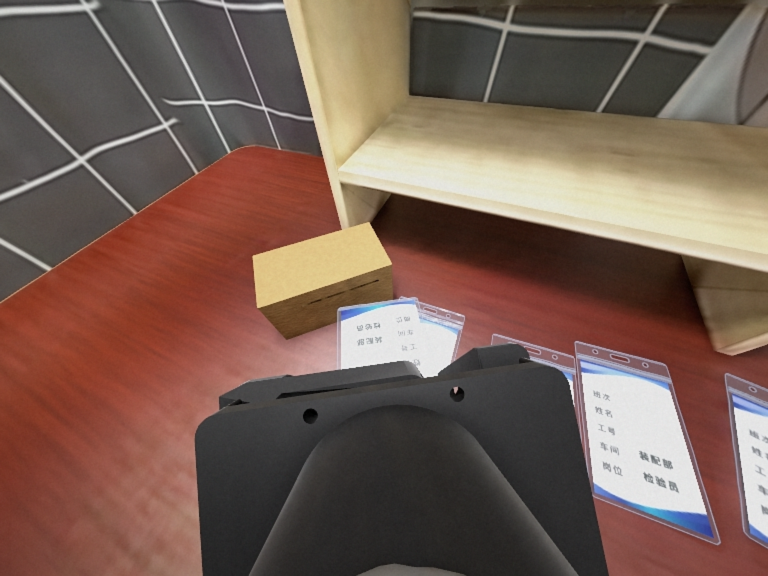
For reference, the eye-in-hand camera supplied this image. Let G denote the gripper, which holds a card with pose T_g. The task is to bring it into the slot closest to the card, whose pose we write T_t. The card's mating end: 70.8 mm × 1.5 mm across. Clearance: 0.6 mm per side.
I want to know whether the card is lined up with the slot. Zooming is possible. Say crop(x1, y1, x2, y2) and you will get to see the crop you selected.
crop(290, 230, 530, 470)
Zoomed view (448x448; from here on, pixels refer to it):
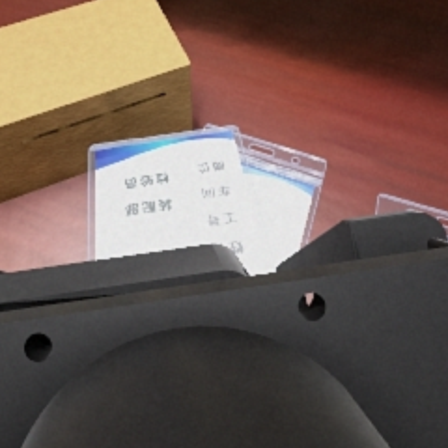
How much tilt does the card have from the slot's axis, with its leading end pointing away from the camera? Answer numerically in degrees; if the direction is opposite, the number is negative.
6
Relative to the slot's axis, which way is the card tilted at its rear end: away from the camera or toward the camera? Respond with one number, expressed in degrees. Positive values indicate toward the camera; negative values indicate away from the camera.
6
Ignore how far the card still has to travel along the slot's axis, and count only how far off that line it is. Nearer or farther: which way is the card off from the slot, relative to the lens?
Farther
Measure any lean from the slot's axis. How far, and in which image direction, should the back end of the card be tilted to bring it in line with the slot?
14° to the right
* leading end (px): (163, 134)
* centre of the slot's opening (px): (95, 117)
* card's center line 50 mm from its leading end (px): (176, 233)
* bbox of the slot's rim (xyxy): [22, 93, 165, 143]
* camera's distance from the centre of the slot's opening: 22.1 cm
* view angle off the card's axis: 52°
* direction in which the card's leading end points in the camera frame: [-0.12, -0.75, 0.66]
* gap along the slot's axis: 20.5 mm
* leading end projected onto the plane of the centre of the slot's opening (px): (149, 102)
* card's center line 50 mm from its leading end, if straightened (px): (205, 230)
